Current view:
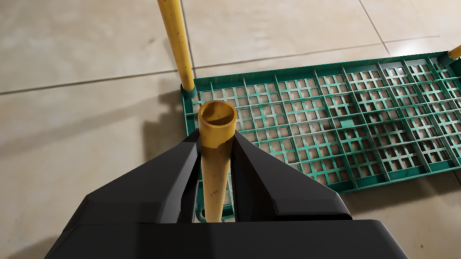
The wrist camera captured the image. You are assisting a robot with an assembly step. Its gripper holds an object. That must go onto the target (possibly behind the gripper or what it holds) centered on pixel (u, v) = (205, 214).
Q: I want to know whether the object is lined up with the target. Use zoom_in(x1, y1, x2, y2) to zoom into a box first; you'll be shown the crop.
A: zoom_in(150, 159, 250, 259)
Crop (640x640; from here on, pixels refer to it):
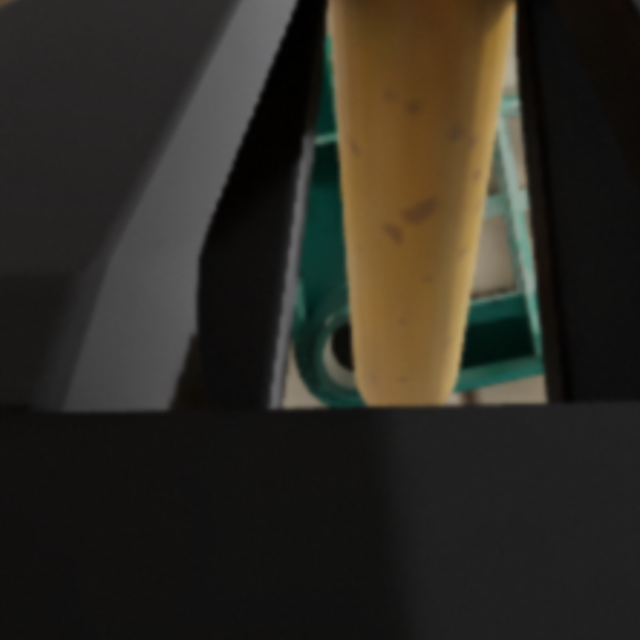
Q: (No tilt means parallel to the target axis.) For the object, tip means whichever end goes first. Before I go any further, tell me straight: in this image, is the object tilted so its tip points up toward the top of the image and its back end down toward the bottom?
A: No
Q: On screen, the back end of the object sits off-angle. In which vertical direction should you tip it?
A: Down
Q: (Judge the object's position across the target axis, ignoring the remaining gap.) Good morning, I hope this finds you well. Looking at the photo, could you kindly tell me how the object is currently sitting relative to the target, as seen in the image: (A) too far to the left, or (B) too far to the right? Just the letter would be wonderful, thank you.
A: B
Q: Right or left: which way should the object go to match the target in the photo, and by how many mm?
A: Left, 10.3 mm
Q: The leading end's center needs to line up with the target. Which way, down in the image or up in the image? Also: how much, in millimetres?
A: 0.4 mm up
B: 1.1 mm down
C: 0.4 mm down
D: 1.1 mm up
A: D
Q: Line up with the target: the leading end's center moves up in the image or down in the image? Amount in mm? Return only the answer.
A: Up, 1.1 mm
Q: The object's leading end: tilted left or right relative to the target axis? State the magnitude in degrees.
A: 0 degrees
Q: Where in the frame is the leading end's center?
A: (406, 366)
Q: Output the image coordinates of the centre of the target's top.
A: (354, 354)
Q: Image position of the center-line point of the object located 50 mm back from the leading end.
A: (410, 275)
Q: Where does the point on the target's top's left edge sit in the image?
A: (314, 355)
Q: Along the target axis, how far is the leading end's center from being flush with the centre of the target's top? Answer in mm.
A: Hard to tell when looking along the axis: probably 0 to 19 mm. A side view would settle it.
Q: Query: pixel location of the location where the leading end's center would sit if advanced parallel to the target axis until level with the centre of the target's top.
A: (406, 360)
